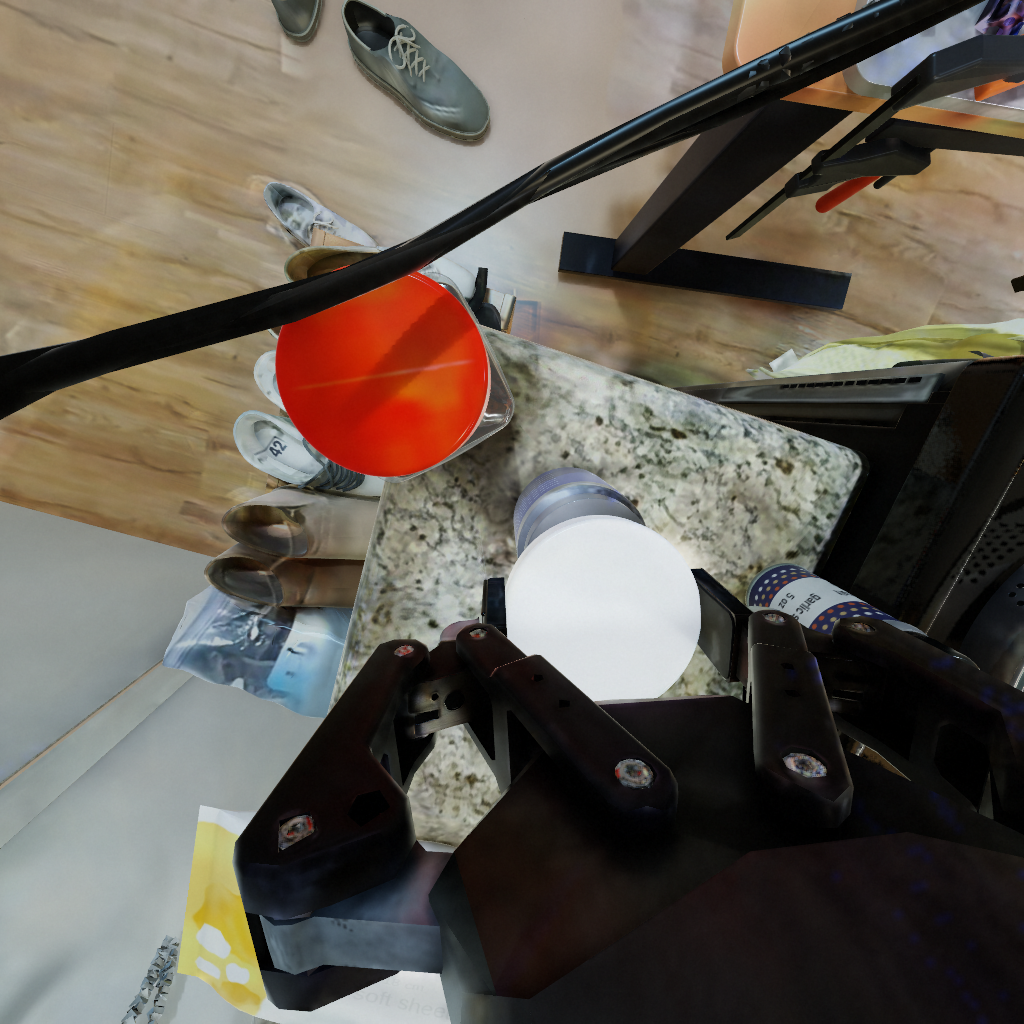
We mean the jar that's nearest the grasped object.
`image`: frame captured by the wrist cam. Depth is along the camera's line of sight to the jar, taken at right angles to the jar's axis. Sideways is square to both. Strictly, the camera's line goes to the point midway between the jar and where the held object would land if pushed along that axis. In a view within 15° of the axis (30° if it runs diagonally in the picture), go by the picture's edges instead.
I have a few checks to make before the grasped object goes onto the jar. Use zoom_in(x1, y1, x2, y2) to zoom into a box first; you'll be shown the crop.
zoom_in(390, 420, 750, 780)
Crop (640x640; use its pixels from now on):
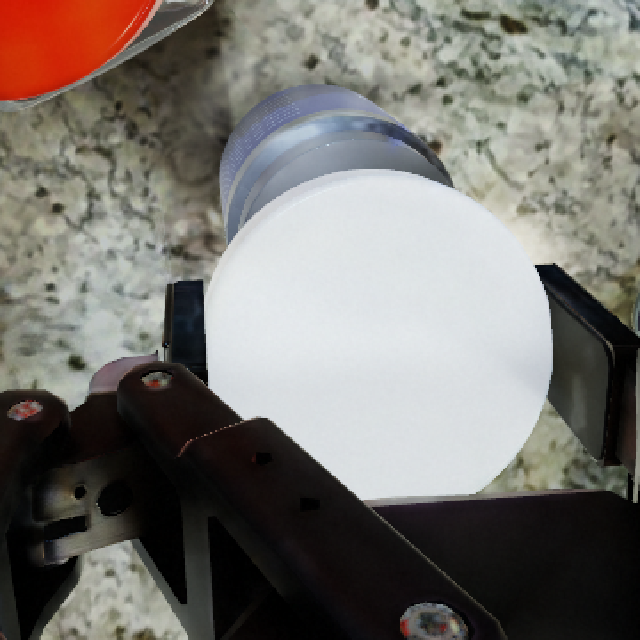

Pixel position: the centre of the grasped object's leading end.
(367, 336)

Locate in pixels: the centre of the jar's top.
(354, 251)

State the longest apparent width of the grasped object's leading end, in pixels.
336

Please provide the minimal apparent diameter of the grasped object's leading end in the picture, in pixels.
327

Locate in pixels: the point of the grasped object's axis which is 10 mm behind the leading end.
(377, 350)

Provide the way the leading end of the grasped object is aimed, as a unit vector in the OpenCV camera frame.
[-0.01, -0.05, 1.00]

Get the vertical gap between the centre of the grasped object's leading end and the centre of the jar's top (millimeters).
47

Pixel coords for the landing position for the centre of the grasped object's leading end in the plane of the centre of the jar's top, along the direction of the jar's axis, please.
(327, 253)

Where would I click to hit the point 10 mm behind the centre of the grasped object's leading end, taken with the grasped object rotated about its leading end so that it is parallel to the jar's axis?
(378, 360)

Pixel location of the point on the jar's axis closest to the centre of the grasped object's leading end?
(402, 332)

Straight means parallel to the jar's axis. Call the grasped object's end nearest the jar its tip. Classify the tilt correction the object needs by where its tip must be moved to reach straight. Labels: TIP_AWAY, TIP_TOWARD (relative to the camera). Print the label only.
TIP_TOWARD
